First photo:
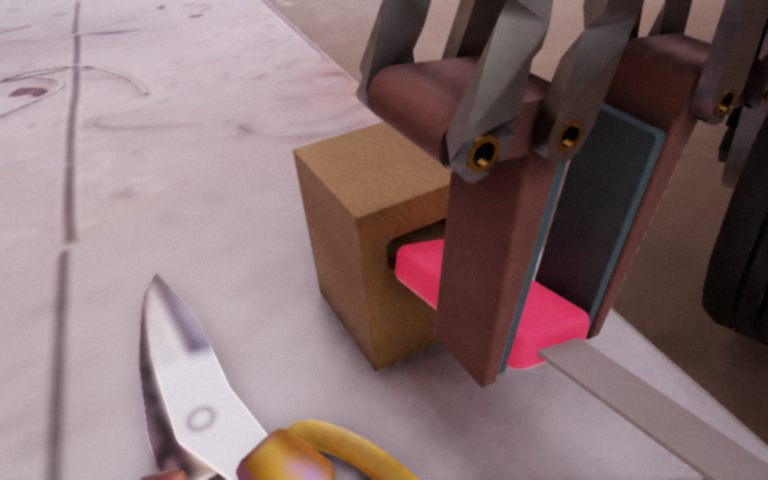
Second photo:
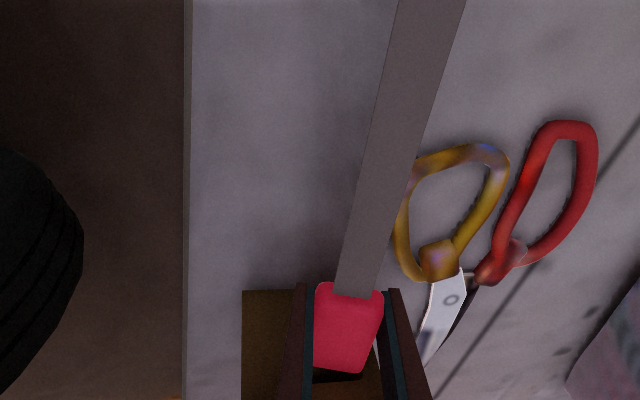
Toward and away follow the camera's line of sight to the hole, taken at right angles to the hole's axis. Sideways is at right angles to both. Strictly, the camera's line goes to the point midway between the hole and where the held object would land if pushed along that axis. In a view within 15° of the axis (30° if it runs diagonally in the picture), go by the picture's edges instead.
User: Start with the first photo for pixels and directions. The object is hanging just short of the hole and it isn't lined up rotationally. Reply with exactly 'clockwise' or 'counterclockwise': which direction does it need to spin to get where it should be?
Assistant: counterclockwise
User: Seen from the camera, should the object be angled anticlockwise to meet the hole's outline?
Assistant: Yes
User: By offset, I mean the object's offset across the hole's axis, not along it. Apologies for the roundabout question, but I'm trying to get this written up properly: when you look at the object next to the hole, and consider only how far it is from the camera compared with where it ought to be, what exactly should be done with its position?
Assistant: Move it closer to the camera
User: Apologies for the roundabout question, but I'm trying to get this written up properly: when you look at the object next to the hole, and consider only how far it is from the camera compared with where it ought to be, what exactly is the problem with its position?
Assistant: It's too far from the camera
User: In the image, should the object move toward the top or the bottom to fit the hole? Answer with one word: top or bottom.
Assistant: top
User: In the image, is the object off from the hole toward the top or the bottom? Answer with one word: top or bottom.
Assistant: bottom
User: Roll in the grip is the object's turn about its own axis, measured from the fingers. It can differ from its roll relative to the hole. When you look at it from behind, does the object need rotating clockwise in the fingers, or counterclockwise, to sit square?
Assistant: counterclockwise
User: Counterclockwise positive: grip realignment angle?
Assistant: +6°
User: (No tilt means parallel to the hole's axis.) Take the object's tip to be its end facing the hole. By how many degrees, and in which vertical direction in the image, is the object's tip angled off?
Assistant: 7° down
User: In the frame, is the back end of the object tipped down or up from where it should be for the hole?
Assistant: up
